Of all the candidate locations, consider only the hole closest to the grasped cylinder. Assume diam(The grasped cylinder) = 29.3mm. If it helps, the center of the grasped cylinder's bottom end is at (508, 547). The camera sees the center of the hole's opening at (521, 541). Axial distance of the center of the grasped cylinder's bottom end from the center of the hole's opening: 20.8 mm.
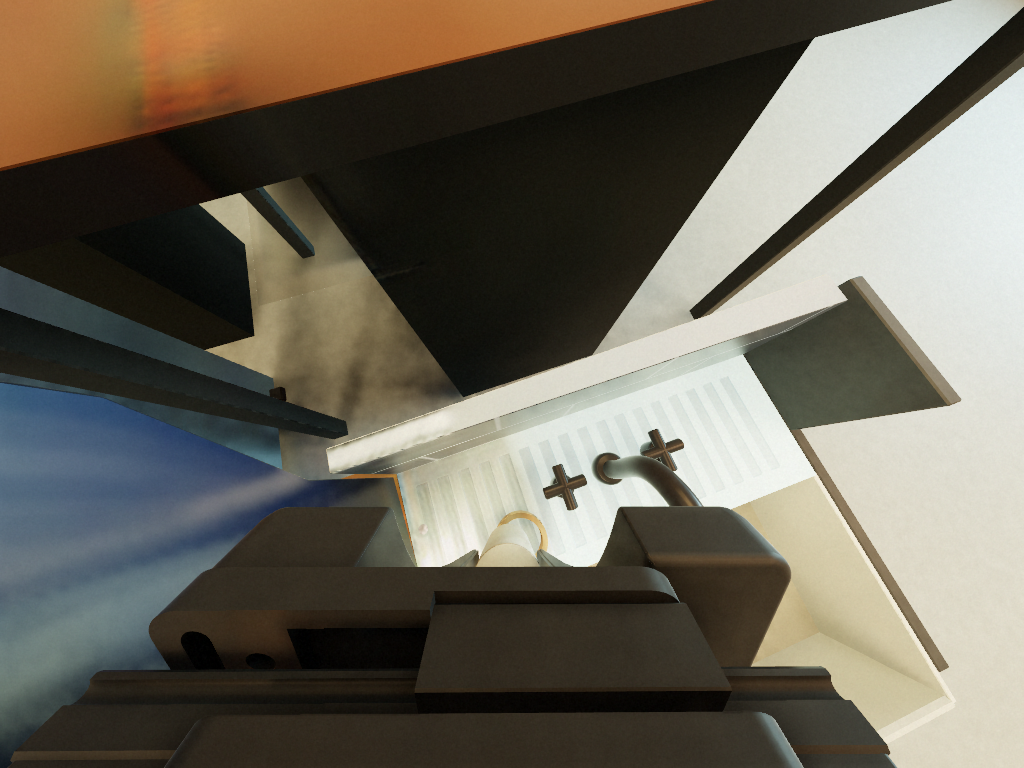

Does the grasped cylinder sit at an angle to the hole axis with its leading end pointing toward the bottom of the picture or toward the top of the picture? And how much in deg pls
Down, 3°
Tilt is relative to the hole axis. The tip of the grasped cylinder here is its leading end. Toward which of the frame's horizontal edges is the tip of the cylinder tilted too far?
Toward the bottom edge
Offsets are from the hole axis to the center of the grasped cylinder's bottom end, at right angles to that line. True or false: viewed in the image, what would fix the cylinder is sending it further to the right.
True
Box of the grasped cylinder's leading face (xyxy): [486, 523, 529, 572]
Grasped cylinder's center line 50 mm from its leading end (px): (508, 563)
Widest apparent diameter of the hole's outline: 48 px
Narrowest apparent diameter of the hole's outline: 43 px
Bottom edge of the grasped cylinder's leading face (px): (508, 572)
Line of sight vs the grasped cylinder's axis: 8°
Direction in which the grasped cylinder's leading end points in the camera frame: [-0.01, 0.35, 0.94]
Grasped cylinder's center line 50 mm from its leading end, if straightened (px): (508, 569)
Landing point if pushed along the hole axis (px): (508, 540)
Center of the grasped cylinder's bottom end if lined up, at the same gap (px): (522, 548)
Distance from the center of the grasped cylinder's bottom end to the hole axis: 9.7 mm
